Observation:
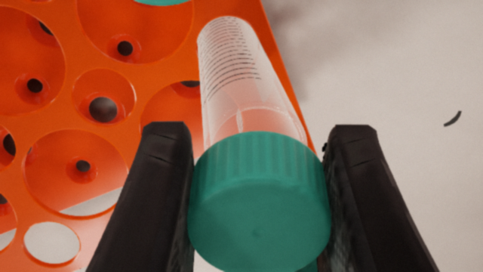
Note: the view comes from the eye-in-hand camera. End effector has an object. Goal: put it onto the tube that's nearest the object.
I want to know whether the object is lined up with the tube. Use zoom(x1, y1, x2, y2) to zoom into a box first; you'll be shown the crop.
zoom(170, 22, 420, 272)
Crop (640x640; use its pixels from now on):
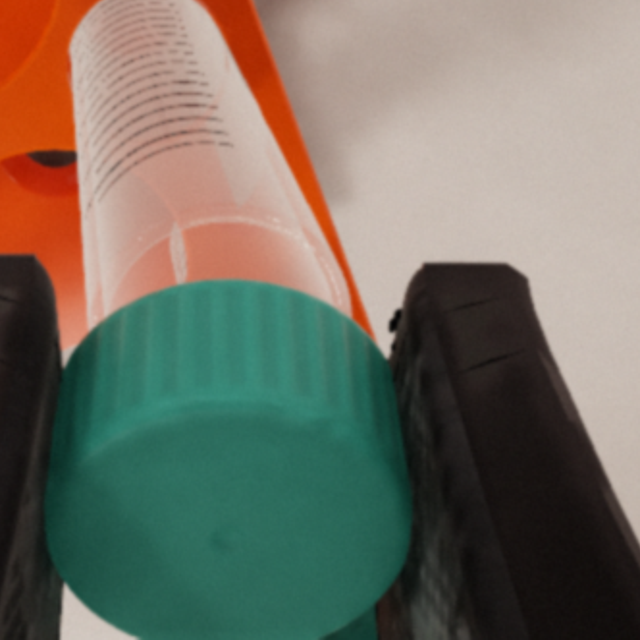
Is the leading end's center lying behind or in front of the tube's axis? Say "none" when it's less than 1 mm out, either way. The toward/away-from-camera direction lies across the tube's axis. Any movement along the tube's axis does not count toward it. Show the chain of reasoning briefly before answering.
Leading end at (226, 415), tube at (221, 329)
Gap along the axis ≈ 2.5 mm
Pushed straight on, it lands at (221, 396)
Its miss has a component of 65.4 px away from the viewer
Scale that way ≈ 13.89 px/mm
Offset = 65.4 / 13.89 = 4.7 mm
So: behind
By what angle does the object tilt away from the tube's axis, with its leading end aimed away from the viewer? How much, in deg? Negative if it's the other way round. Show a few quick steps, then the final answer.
If it were straight, the object would be seen about 31° from end-on
It's seen about 42° from end-on
Its rear end leans 42 - 31 = 11° away from the viewer, so its leading end points toward the viewer
So: -11
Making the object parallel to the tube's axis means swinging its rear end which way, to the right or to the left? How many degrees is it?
right, 8°
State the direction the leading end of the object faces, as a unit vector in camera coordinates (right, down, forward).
[0.01, -0.59, 0.81]
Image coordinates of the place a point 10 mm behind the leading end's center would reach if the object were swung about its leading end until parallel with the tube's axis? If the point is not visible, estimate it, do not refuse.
(247, 505)
